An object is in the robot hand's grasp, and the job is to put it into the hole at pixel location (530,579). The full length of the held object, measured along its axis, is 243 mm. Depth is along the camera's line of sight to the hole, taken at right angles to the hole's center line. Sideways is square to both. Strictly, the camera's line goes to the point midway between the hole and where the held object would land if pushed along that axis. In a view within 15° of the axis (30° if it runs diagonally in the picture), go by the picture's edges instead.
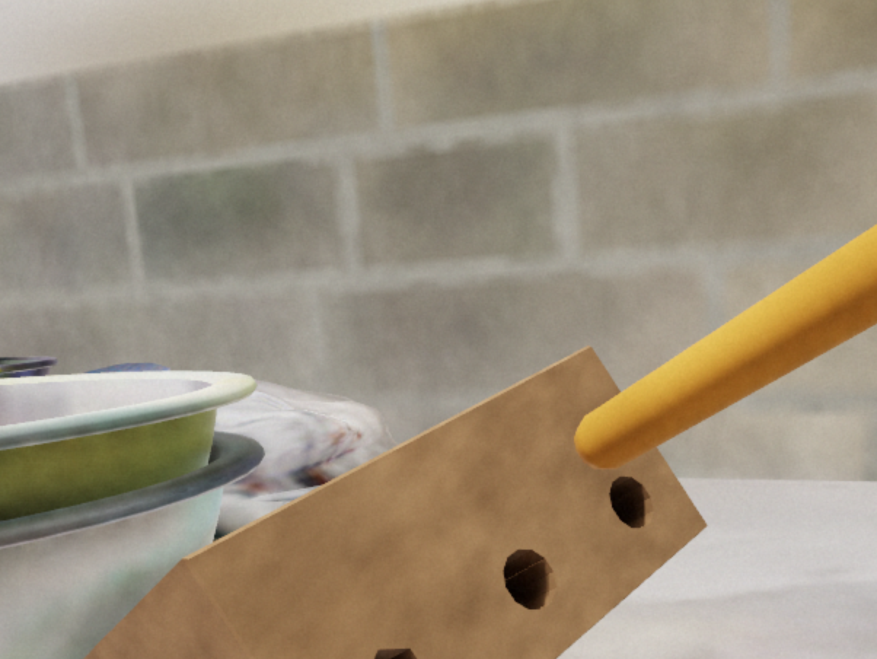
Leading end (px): (593, 446)
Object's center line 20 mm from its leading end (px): (729, 364)
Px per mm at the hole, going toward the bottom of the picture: 8.1
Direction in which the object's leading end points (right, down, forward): [-0.60, 0.34, 0.72]
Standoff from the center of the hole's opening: 23.3 mm
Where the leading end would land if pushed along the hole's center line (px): (477, 522)
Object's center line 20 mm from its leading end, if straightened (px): (728, 358)

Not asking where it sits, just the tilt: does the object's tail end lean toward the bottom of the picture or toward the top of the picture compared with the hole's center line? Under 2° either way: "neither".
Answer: neither

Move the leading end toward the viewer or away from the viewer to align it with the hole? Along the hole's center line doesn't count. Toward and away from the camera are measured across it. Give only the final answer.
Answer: Away

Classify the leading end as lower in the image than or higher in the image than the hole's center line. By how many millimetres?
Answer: Higher, 9.3 mm

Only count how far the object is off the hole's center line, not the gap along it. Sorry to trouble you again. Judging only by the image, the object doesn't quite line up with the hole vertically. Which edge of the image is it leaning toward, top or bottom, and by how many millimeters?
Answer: Top, 9.3 mm
